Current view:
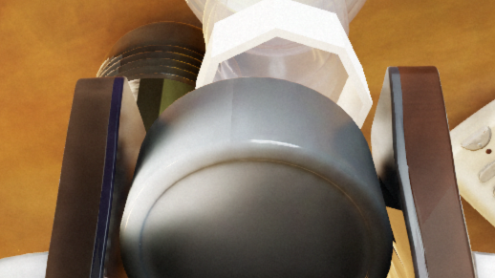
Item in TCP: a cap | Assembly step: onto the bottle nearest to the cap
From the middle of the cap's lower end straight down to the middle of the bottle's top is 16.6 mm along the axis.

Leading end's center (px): (254, 177)
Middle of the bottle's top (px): (281, 109)
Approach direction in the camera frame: [0.03, -0.50, 0.87]
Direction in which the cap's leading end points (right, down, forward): [0.03, -0.50, 0.87]
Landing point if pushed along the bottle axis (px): (253, 119)
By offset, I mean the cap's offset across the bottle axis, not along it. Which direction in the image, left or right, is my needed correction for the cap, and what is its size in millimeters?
Right, 5 mm
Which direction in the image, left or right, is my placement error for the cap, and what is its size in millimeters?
Left, 5 mm
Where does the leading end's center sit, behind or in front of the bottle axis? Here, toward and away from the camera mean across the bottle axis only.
Behind
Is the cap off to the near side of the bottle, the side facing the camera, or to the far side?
far
